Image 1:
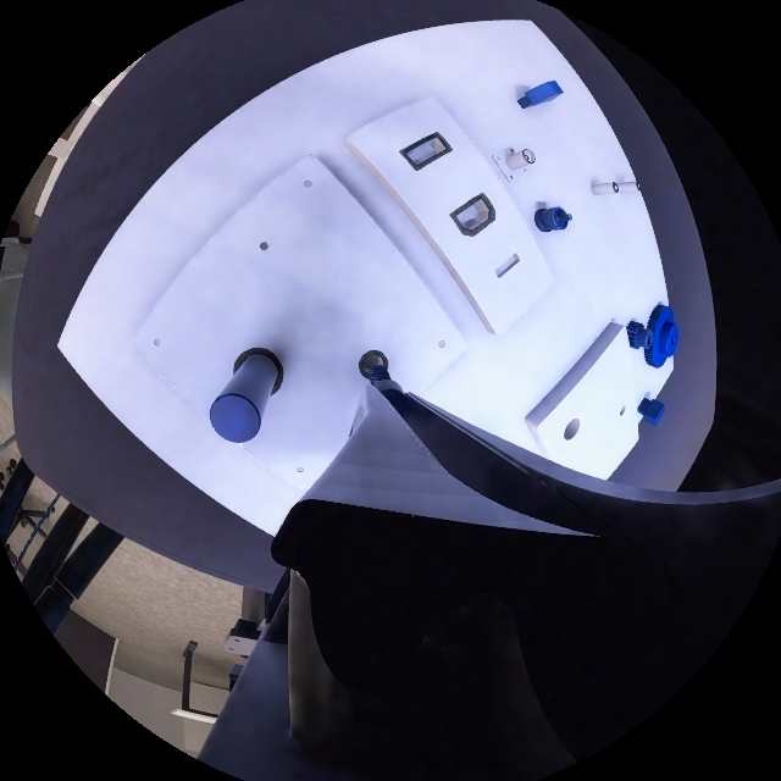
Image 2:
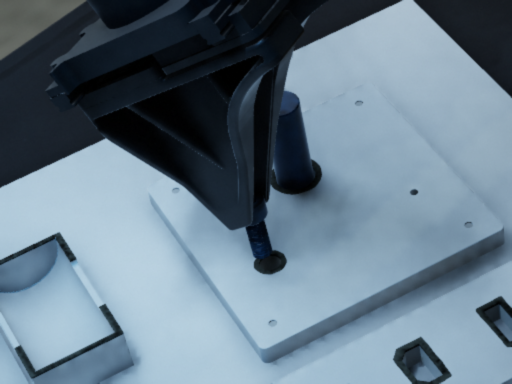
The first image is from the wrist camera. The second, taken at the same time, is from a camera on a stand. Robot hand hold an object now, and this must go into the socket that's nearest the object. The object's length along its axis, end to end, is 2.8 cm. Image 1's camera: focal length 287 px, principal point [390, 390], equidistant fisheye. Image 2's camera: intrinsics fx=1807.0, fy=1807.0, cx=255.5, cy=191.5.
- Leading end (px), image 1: [378, 373]
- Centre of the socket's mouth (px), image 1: [373, 365]
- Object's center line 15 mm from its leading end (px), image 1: [383, 389]
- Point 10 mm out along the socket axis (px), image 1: [378, 372]
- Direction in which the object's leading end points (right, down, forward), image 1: [-0.16, -0.43, 0.89]
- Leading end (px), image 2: [262, 253]
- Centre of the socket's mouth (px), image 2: [270, 262]
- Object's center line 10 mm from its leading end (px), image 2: [257, 234]
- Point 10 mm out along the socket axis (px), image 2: [266, 245]
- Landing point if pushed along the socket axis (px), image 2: [265, 263]
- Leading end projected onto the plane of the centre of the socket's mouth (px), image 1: [375, 369]

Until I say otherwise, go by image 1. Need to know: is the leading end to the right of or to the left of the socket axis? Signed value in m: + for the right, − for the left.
0.0007

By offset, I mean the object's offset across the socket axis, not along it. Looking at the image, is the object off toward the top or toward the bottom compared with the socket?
It's off toward the bottom of the image.

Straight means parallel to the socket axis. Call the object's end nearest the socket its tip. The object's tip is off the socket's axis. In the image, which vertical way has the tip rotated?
Up

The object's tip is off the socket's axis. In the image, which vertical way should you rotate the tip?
Down

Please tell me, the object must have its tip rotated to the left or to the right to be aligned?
To the left.

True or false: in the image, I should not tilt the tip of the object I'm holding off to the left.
False

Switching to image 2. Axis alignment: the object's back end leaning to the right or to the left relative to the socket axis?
Left

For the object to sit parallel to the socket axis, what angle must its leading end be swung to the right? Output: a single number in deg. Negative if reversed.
-1.9
